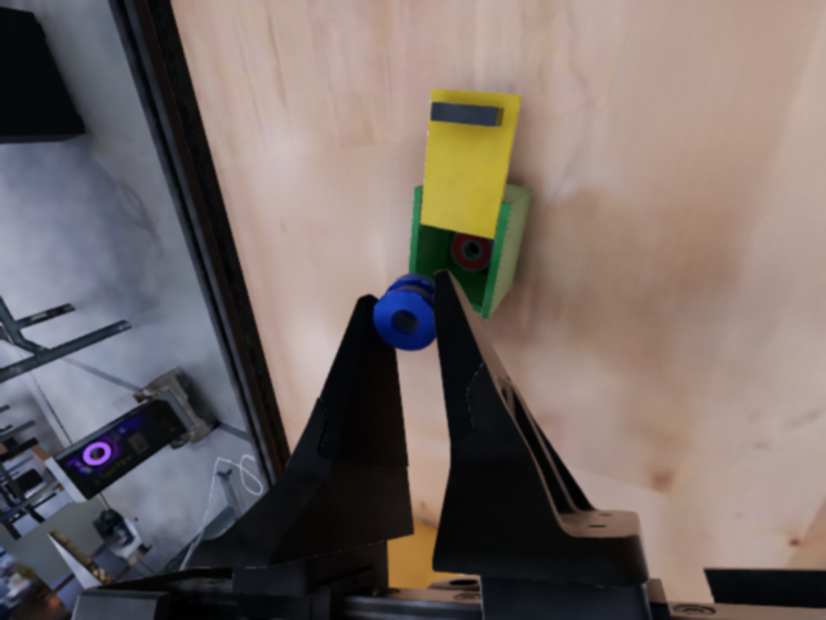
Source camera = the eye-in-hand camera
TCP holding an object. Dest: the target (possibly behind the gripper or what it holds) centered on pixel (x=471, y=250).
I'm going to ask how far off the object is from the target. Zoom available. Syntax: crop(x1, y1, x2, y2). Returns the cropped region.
crop(380, 190, 530, 340)
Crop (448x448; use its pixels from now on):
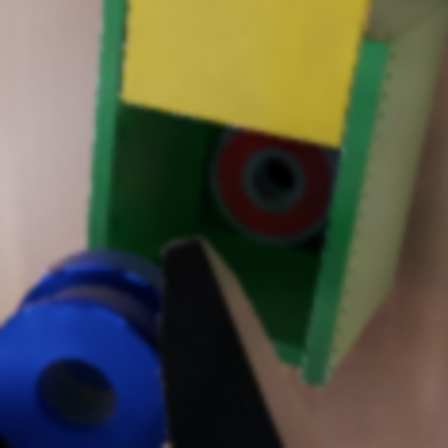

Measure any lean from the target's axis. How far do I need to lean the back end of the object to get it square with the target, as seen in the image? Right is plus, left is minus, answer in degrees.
-11°

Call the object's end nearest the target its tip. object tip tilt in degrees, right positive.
-11

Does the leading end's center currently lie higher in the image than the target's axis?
no

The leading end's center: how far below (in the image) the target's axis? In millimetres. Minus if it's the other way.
5.4

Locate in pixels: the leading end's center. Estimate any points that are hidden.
(112, 334)

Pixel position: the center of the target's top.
(273, 180)

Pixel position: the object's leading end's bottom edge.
(112, 414)

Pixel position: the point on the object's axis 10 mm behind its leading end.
(86, 377)

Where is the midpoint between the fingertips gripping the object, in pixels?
(88, 291)

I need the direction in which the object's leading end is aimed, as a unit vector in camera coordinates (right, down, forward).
[0.27, -0.45, 0.85]

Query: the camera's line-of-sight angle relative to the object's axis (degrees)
30 degrees

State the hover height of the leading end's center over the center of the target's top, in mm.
42.9 mm

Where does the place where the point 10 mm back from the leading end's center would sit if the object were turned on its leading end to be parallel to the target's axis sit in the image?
(69, 372)

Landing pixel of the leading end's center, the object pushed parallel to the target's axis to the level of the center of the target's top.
(249, 214)

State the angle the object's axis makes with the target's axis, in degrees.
11 degrees
